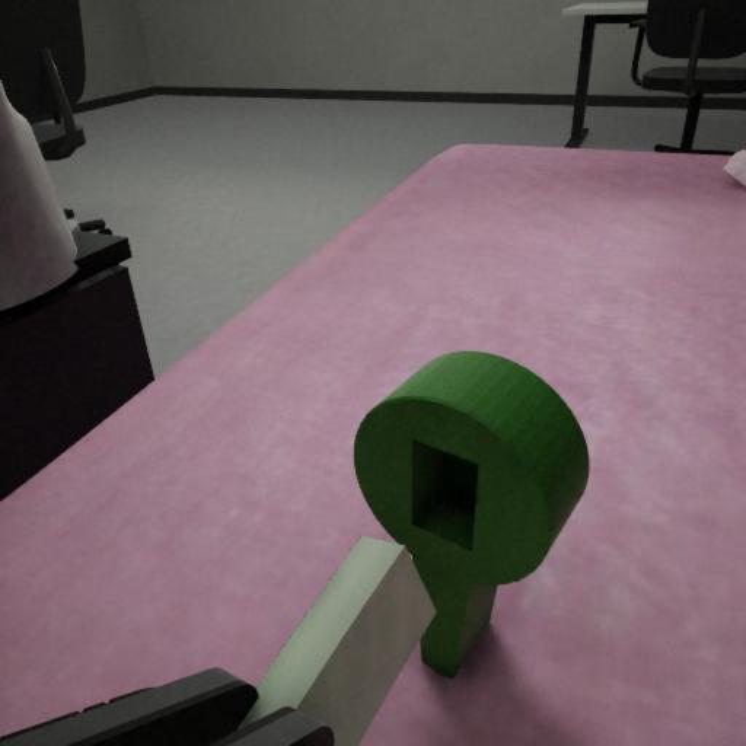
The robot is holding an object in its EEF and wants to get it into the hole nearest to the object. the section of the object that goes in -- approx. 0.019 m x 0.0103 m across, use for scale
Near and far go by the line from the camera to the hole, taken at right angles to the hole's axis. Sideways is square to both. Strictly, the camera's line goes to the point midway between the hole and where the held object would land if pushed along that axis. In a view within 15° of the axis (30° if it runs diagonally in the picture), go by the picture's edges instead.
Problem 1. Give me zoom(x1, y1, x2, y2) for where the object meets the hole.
zoom(240, 340, 620, 720)
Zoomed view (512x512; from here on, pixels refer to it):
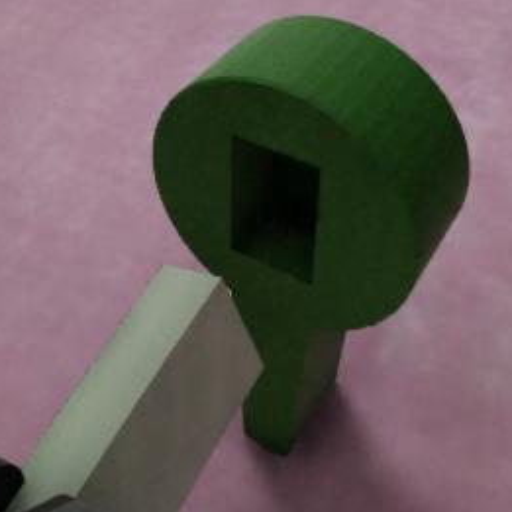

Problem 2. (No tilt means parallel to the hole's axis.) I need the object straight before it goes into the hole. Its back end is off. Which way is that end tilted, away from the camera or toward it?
Away from the camera.

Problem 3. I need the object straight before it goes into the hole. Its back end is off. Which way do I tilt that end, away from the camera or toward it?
Toward the camera.

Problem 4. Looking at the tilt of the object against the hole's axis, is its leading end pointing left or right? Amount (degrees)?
Left, 8.1 deg

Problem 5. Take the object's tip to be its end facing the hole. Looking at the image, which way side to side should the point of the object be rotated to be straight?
Right

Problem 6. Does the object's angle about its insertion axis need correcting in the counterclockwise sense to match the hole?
No.

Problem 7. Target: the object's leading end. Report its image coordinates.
(214, 316)

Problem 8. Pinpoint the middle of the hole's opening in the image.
(272, 211)

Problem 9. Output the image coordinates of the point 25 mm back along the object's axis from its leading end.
(117, 480)

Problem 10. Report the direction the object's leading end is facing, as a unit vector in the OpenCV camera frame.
[0.50, -0.61, 0.62]

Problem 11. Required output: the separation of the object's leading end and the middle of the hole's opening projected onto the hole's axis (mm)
21.3 mm

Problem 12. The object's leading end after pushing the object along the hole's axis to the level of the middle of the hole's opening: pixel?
(287, 226)
